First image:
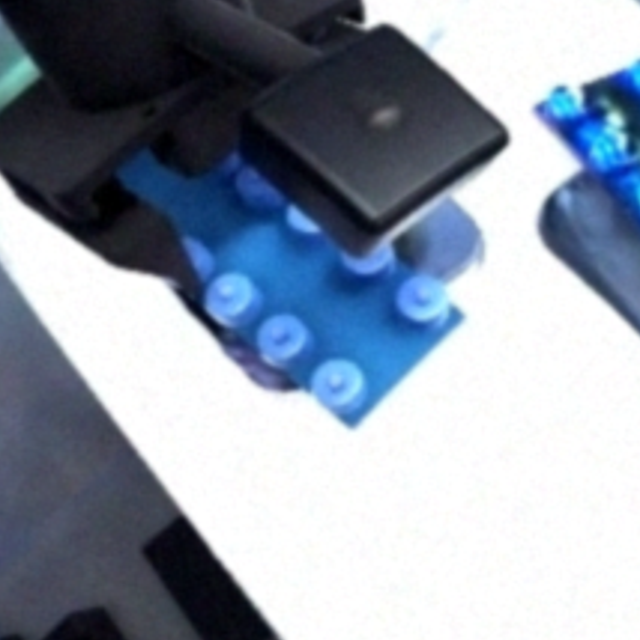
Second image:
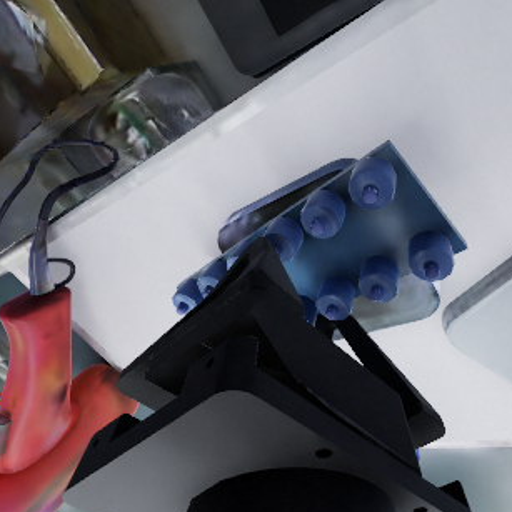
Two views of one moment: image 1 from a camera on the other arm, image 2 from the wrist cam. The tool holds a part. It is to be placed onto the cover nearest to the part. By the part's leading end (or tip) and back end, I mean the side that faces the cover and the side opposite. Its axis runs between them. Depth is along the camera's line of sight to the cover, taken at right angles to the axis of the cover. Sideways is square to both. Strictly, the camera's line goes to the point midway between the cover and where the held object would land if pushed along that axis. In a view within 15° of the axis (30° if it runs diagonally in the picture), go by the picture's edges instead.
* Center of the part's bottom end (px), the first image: (256, 250)
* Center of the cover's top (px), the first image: (305, 232)
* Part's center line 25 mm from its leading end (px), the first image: (240, 227)
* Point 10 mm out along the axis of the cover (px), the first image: (300, 223)
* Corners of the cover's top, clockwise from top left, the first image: (128, 240), (337, 88), (502, 247), (276, 411)
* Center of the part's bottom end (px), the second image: (297, 265)
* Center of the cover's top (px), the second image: (323, 273)
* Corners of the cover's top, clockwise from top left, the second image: (205, 235), (360, 156), (451, 314), (298, 351)
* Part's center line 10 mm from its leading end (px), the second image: (292, 276)
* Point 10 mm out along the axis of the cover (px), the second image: (320, 284)
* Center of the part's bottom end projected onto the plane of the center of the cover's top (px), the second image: (304, 248)
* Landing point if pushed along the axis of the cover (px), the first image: (266, 265)

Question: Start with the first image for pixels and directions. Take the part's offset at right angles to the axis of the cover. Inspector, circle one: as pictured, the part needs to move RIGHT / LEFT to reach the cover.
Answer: Right

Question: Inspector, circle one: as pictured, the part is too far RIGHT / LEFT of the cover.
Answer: Left

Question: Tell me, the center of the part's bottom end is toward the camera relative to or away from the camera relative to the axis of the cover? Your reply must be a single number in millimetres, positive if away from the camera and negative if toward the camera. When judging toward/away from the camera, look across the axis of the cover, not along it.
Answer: -5.4

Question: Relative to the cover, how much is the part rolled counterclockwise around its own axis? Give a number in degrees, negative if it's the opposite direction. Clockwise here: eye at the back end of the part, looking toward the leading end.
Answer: 8

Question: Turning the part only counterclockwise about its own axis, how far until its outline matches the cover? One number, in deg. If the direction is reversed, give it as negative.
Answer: -8

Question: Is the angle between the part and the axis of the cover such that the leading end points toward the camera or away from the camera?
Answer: Away
